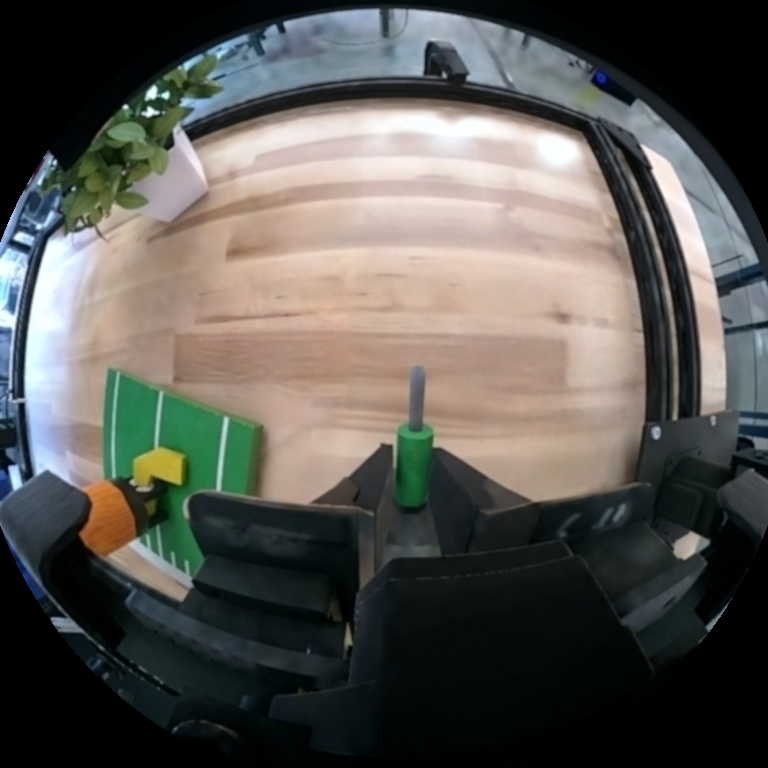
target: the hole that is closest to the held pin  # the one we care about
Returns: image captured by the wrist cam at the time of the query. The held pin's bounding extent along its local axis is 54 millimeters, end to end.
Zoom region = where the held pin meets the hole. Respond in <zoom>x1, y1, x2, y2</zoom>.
<zoom>320, 380, 490, 550</zoom>
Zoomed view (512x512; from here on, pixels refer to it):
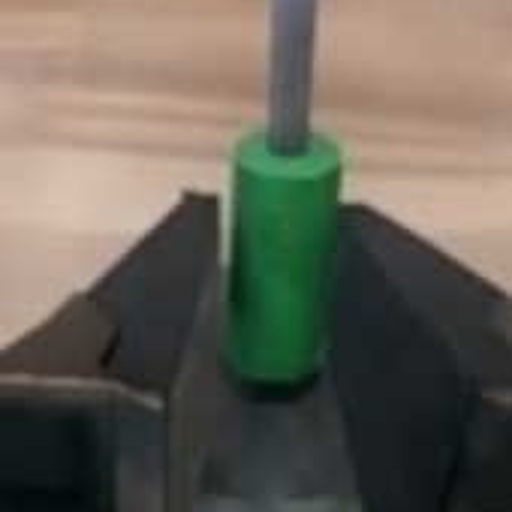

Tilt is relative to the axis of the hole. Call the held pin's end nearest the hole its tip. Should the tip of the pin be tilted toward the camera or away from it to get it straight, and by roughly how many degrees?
Away from the camera, 7°

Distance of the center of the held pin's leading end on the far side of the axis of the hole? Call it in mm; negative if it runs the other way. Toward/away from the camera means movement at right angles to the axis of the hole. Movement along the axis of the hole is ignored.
-3

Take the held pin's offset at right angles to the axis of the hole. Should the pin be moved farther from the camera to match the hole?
Yes

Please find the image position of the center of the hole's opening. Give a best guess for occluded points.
[273, 366]

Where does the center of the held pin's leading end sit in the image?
[274, 350]

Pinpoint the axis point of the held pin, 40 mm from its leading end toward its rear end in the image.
[291, 76]

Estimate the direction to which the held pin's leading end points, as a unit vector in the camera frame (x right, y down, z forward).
[-0.01, 0.95, 0.30]

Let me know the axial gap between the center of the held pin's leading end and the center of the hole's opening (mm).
6 mm

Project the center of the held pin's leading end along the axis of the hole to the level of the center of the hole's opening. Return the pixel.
[272, 380]

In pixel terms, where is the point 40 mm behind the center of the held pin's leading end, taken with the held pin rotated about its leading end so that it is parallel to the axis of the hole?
[286, 95]

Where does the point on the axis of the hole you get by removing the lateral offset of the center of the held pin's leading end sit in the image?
[275, 335]
